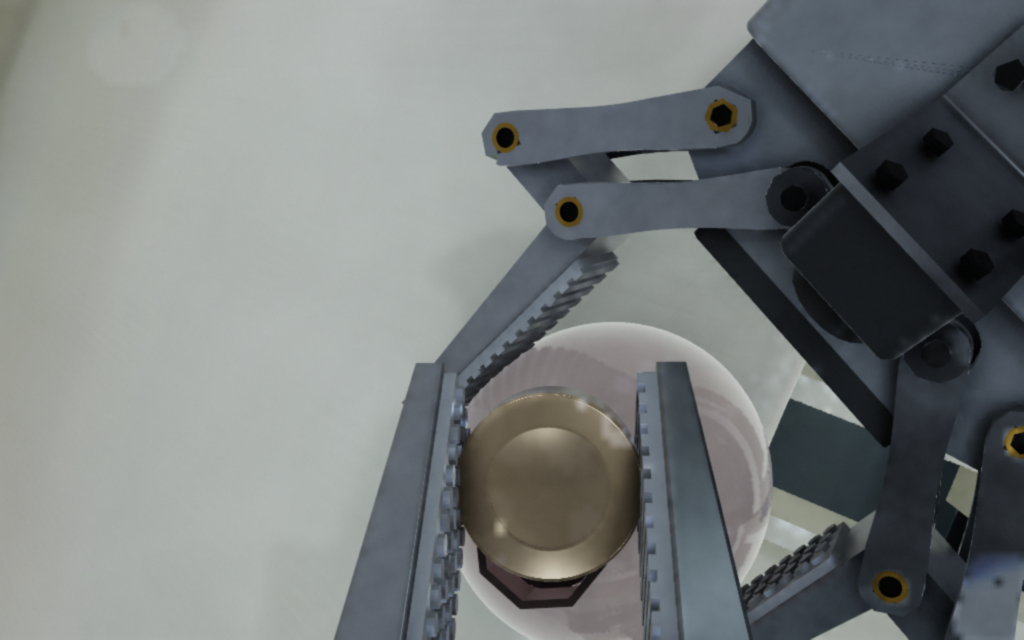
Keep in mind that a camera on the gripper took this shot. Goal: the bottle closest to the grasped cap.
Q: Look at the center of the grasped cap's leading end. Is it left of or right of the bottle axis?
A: right

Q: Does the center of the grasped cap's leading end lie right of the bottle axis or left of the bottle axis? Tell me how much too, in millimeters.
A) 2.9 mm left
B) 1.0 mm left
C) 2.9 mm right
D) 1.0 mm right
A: C

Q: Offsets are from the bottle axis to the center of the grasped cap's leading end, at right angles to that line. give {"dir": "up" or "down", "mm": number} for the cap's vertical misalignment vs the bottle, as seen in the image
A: {"dir": "up", "mm": 12.2}

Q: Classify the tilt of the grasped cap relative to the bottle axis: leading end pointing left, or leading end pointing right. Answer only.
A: left

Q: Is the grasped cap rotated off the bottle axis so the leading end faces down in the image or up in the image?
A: up

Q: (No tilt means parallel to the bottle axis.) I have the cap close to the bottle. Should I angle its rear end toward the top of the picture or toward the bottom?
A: Top

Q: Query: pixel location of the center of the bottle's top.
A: (539, 542)

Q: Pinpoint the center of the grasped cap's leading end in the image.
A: (552, 472)

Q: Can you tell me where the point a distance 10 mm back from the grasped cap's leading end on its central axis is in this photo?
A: (550, 482)

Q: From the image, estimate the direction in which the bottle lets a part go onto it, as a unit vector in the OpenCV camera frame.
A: [0.24, 0.03, 0.97]

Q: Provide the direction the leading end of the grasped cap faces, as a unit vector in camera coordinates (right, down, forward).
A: [0.08, 0.00, 1.00]

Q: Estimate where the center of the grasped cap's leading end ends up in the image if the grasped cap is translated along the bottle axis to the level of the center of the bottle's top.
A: (555, 470)

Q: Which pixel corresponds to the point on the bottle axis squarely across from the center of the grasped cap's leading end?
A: (536, 545)
